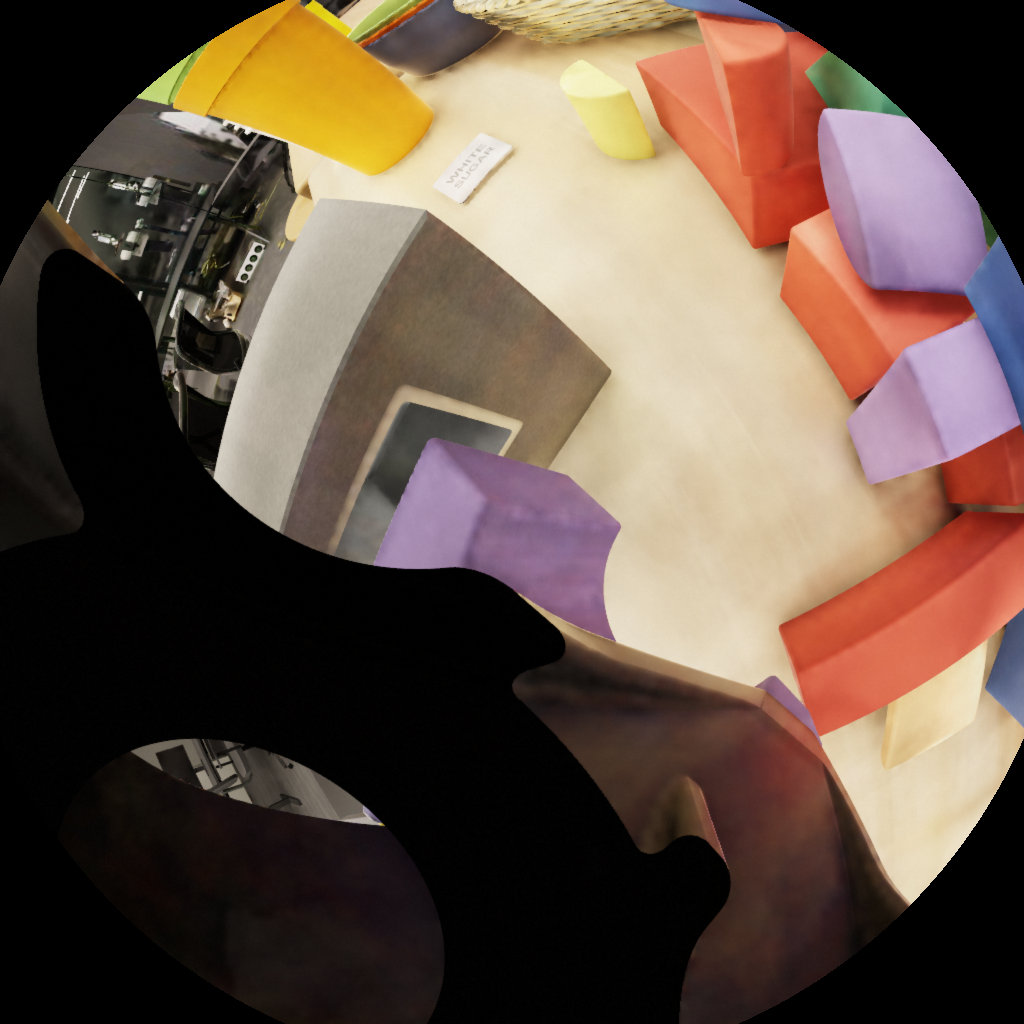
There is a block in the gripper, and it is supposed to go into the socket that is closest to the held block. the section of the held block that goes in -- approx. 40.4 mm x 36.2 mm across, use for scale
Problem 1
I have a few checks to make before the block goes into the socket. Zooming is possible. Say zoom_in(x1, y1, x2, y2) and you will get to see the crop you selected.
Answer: zoom_in(300, 300, 730, 730)
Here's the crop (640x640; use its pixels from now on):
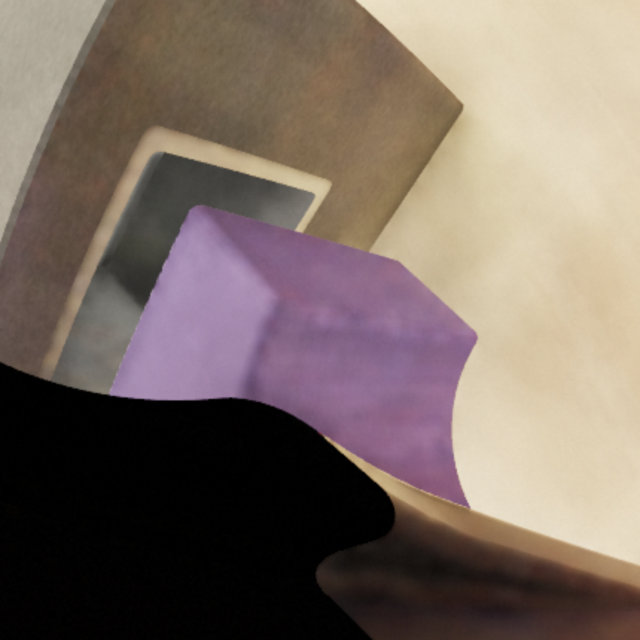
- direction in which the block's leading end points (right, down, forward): [-0.52, -0.60, 0.61]

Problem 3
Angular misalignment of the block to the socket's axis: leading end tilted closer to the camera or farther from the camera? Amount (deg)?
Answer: farther, 15 degrees

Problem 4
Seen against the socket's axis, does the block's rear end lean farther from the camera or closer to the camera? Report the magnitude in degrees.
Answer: closer, 15 degrees
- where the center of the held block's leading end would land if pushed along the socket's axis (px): (179,289)
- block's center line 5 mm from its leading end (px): (259,379)
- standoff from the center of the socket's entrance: 15.0 mm

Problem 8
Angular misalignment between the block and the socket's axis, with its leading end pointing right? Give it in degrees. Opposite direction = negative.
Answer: 8

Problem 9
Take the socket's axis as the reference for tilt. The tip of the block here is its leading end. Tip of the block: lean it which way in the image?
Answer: Left

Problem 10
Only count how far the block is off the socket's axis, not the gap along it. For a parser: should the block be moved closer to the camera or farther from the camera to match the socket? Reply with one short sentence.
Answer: It should be moved farther from the camera.

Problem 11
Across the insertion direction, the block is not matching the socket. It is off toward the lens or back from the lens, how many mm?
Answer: Toward the lens, 1.5 mm.
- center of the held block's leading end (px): (242,354)
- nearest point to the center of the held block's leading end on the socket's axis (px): (246,357)
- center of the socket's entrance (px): (184,292)

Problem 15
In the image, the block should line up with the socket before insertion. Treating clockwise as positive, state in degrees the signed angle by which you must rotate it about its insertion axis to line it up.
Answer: +3°
